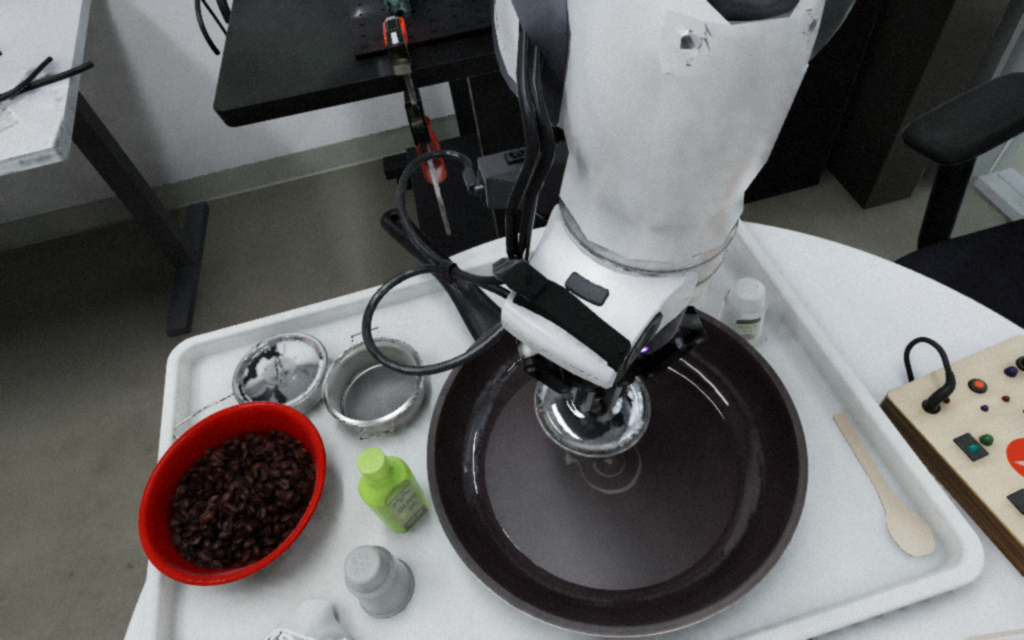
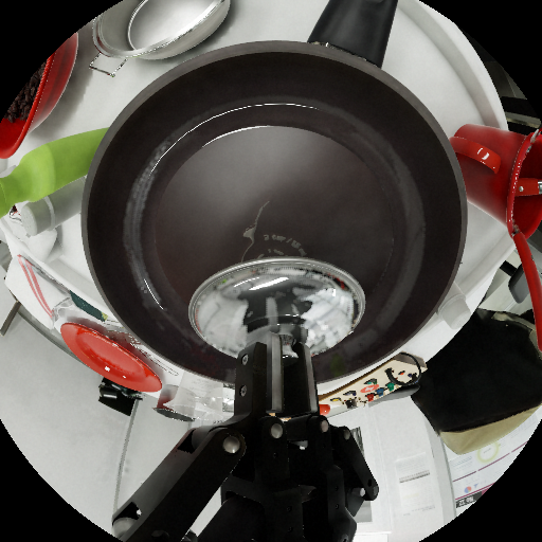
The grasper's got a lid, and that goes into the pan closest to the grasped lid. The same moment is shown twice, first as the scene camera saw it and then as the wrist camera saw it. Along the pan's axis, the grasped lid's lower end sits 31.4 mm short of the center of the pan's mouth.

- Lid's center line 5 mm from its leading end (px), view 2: (278, 330)

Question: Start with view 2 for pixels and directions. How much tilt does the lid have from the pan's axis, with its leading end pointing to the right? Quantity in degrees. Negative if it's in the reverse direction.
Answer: -2

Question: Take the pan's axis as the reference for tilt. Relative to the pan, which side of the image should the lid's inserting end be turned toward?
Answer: Right
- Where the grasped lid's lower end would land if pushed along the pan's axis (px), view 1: (592, 421)

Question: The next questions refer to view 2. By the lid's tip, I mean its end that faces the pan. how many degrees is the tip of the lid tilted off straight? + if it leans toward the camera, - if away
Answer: +7°
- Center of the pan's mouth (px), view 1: (607, 431)
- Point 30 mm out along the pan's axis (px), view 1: (607, 414)
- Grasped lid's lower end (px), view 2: (278, 322)
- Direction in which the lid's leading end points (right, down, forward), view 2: [-0.04, -0.69, 0.72]
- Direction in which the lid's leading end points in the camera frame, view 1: [-0.01, 0.57, 0.82]
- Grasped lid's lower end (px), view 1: (592, 403)
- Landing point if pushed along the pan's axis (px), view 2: (277, 285)
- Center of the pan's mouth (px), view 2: (276, 302)

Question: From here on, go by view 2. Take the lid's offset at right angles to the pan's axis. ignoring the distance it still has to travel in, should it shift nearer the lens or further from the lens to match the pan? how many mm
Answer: further from the lens, 16 mm

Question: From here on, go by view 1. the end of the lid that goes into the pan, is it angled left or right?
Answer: left

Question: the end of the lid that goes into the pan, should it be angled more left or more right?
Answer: right
